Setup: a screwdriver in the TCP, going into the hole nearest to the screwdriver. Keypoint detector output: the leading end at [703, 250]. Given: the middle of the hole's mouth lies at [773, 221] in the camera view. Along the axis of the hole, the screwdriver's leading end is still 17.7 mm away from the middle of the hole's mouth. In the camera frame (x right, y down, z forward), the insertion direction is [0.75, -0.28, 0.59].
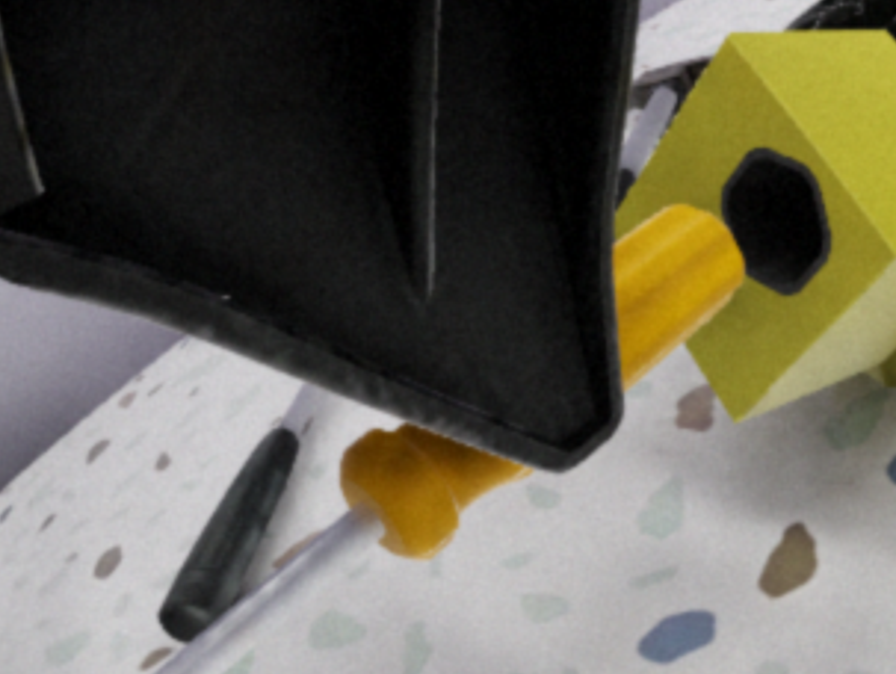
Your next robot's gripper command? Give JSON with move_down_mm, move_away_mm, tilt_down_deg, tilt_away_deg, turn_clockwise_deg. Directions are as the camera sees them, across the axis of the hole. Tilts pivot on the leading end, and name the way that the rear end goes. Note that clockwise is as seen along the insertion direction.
{"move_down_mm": -1.9, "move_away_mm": 0.8, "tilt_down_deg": -18, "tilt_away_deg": 3, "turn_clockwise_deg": 0}

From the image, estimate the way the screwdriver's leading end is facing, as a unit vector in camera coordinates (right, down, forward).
[0.61, -0.56, 0.55]

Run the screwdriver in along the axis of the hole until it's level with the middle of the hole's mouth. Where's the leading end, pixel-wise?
[779, 231]
